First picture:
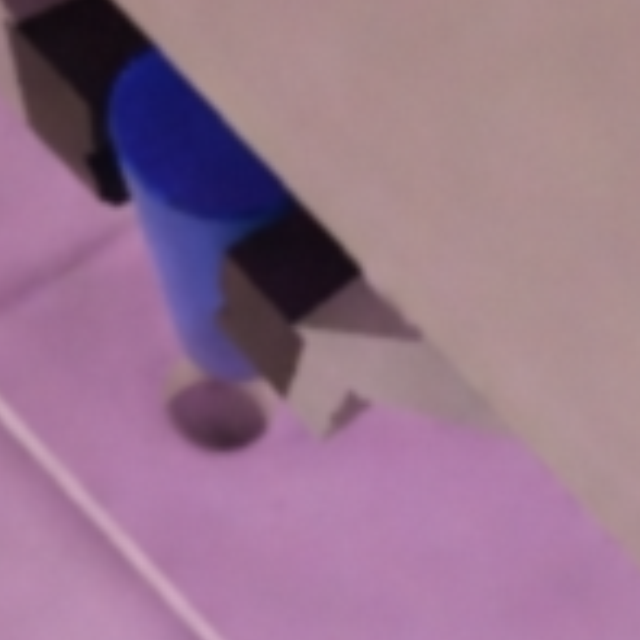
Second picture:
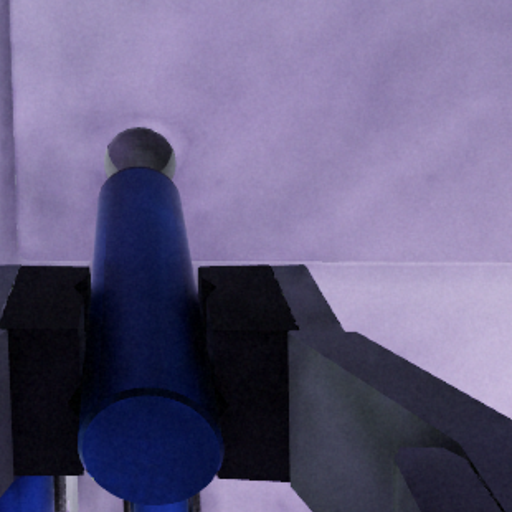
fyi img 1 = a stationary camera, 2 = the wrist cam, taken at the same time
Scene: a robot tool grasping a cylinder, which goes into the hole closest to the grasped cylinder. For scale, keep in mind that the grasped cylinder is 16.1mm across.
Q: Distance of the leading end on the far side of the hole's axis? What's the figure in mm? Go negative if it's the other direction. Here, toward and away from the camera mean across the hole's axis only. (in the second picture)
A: -0.4

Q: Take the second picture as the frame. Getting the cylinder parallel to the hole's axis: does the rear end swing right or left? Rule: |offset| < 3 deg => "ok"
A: ok

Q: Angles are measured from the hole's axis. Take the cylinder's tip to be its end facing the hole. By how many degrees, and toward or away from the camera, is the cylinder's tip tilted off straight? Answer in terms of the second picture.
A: 10 degrees, toward the camera.
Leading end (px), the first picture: (238, 321)
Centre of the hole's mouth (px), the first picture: (221, 397)
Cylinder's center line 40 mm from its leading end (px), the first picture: (222, 174)
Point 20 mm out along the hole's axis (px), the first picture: (232, 343)
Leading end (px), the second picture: (139, 203)
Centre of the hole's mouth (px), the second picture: (139, 162)
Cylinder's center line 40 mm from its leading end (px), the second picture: (146, 380)
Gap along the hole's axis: 26.0 mm
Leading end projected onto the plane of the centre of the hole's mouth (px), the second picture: (139, 161)
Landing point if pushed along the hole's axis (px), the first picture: (223, 395)
